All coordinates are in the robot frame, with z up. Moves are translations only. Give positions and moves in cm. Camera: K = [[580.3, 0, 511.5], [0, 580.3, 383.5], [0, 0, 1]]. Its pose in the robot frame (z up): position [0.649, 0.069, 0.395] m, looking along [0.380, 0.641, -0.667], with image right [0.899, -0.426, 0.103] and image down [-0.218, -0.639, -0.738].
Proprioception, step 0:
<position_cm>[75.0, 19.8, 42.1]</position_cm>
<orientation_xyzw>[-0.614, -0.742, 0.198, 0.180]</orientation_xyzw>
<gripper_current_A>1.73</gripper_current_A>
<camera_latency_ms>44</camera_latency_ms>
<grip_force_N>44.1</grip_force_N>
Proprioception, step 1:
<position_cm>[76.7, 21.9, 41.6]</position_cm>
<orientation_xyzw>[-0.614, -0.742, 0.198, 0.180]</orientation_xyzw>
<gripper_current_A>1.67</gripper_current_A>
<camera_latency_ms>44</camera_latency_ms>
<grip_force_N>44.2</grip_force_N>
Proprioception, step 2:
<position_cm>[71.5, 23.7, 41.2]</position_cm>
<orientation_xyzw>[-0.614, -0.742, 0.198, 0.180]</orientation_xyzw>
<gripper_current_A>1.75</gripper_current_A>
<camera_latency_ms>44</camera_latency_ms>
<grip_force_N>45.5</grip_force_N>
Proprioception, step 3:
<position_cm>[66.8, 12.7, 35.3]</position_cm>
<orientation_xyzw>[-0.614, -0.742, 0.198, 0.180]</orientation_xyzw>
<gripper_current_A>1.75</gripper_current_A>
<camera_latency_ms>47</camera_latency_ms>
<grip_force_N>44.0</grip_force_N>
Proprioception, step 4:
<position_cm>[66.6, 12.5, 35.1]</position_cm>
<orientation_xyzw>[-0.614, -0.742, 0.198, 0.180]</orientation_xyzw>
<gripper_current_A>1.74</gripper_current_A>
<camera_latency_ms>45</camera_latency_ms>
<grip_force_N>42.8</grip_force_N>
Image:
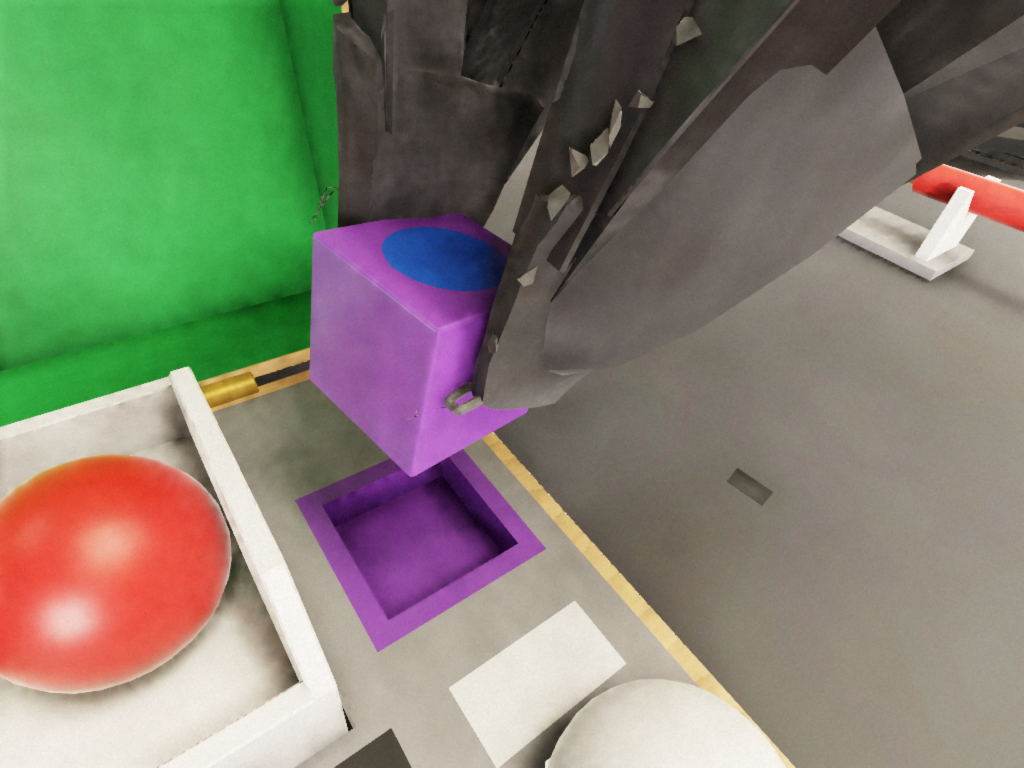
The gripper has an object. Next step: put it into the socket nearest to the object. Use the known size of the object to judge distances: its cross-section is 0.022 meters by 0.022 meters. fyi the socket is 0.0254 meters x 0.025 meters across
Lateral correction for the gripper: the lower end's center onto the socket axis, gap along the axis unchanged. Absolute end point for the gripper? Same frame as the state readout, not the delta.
[66.6, 12.5, 35.1]
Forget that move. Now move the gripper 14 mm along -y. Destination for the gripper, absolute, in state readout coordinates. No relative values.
[66.6, 11.1, 35.1]
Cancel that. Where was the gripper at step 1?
[76.7, 21.9, 41.6]
